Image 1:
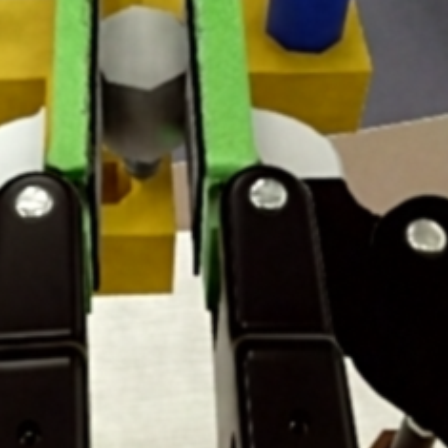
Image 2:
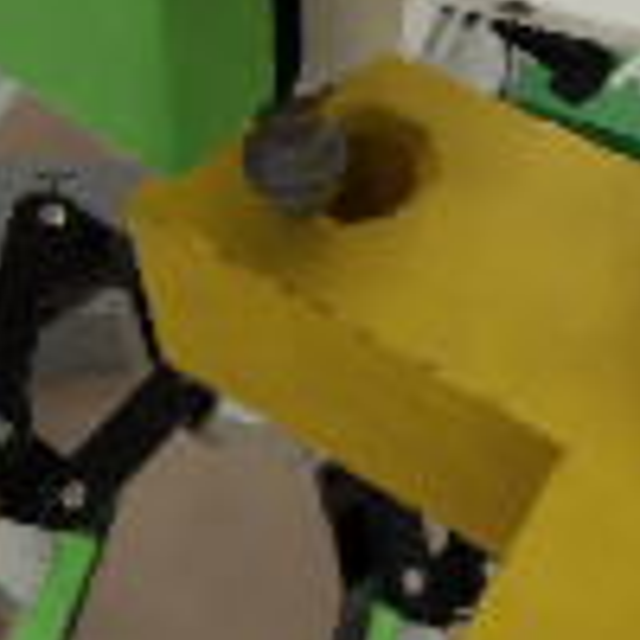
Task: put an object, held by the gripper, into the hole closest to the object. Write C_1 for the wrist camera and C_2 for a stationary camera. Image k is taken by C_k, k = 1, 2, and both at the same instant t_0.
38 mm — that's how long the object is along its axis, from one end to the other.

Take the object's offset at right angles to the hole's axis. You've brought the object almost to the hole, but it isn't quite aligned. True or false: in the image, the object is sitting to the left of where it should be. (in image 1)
False
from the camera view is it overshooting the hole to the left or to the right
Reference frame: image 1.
to the right
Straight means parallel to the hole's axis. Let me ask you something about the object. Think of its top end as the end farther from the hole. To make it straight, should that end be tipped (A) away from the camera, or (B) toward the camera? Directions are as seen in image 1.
A
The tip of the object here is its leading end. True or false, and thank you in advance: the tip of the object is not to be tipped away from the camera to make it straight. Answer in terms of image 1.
True
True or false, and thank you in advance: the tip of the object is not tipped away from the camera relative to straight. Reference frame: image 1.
False
